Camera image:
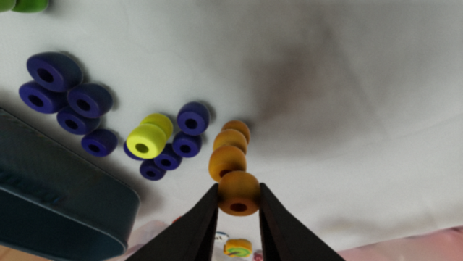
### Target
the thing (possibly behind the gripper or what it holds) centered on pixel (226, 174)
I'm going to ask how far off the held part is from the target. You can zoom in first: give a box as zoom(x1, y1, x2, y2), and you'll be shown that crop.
zoom(190, 120, 300, 230)
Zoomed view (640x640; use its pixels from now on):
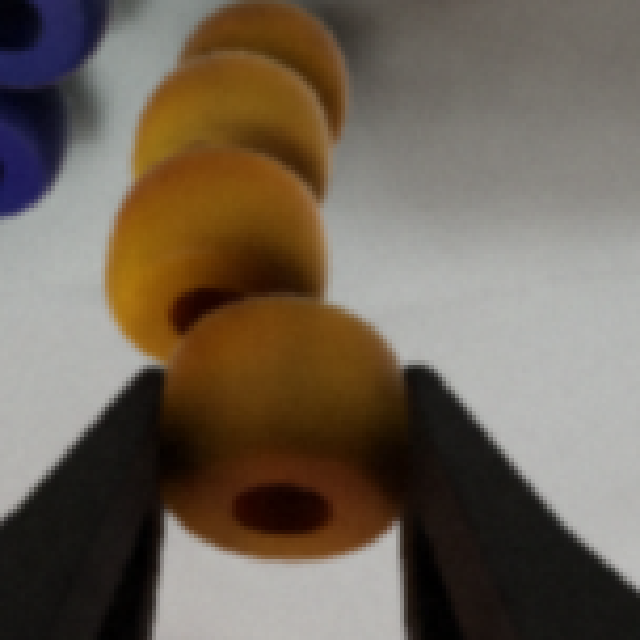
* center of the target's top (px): (213, 318)
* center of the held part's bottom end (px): (285, 356)
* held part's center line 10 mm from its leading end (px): (283, 434)
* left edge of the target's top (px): (110, 312)
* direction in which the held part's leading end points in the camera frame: [0.06, -0.62, 0.79]
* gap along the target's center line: 3.7 mm
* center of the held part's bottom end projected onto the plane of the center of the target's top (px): (285, 331)
